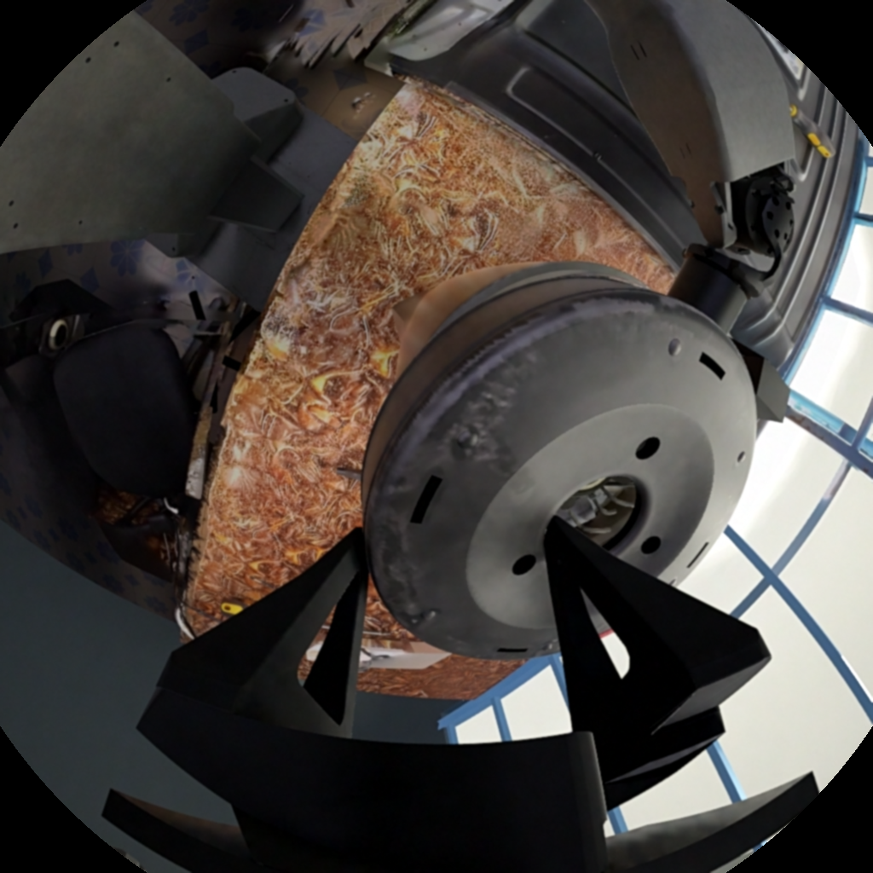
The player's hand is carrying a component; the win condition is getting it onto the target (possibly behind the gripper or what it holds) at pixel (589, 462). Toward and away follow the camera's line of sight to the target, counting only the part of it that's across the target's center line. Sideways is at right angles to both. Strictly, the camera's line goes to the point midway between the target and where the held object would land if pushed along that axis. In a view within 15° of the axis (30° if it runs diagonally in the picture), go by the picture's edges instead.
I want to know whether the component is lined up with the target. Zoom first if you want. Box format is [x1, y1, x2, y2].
[320, 170, 810, 660]
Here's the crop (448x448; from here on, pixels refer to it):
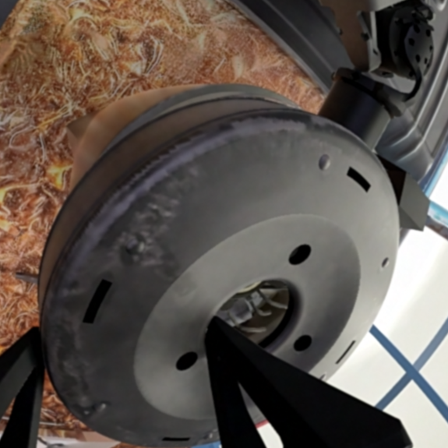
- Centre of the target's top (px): (246, 267)
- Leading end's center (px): (228, 291)
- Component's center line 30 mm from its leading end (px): (263, 339)
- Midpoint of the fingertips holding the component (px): (124, 336)
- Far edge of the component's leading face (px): (287, 360)
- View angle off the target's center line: 45°
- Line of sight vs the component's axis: 45°
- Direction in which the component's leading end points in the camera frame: [-0.13, -0.44, 0.89]
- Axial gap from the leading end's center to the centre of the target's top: 7.1 mm
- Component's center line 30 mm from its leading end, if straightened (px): (263, 340)
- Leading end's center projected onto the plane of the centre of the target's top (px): (221, 282)
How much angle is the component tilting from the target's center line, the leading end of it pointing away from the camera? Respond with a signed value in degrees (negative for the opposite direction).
1
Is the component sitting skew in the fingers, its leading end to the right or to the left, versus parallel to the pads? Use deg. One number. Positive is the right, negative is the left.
-9
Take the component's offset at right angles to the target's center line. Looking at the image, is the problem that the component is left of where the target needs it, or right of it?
It's left of it.
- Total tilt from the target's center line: 1°
